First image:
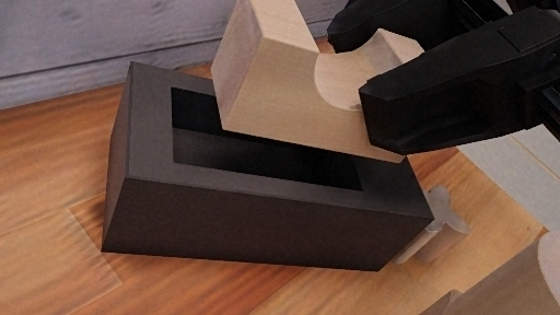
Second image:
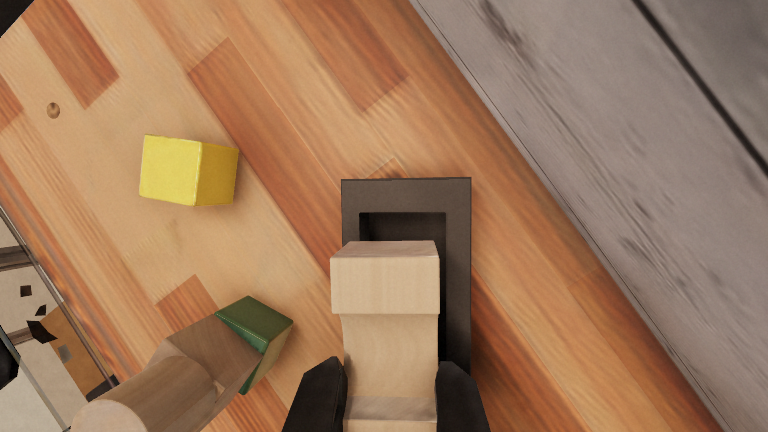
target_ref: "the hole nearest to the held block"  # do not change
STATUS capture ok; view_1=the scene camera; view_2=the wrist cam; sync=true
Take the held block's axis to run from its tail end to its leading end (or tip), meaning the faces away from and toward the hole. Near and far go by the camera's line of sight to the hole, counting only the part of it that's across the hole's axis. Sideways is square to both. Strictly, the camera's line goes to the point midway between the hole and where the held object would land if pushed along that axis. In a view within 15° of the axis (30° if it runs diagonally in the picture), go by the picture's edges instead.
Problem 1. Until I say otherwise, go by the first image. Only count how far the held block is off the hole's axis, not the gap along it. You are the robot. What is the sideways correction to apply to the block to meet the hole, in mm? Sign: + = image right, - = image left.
-6.7 mm
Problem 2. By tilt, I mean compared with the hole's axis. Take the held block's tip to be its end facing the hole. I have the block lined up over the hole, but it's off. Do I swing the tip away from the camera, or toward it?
Away from the camera.
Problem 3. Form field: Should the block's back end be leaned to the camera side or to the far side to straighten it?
The back end should be leaned 4.7° to the camera side.
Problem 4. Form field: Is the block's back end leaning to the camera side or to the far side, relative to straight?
The back end leans 4.7° to the far side.
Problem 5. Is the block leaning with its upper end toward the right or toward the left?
Its upper end is leaning toward the left.
